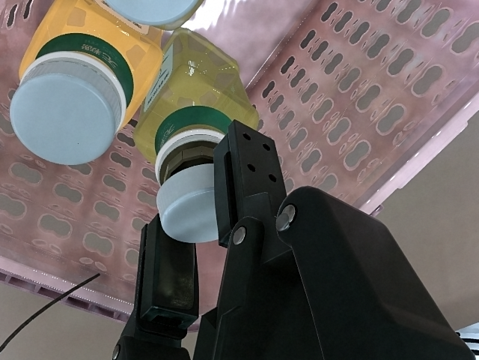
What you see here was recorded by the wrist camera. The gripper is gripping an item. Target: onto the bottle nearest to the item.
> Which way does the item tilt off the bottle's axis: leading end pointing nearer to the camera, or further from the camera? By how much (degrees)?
nearer, 18.6°

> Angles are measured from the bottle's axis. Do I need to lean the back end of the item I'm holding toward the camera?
Yes.

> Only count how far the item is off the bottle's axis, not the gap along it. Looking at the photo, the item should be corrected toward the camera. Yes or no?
No

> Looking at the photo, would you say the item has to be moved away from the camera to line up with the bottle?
Yes

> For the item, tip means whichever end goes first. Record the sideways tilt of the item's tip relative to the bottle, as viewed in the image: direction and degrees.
Left, 6.7°

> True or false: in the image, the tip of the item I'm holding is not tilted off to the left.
False

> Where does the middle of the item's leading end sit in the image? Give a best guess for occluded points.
(202, 194)

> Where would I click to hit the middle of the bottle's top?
(201, 187)

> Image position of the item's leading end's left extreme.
(156, 203)

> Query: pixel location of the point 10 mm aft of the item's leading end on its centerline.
(207, 213)

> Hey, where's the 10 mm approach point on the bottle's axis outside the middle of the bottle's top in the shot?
(202, 200)

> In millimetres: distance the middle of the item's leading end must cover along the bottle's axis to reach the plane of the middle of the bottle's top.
9 mm

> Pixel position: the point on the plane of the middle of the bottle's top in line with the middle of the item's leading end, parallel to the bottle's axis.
(201, 182)

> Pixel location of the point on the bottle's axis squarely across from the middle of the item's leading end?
(202, 199)
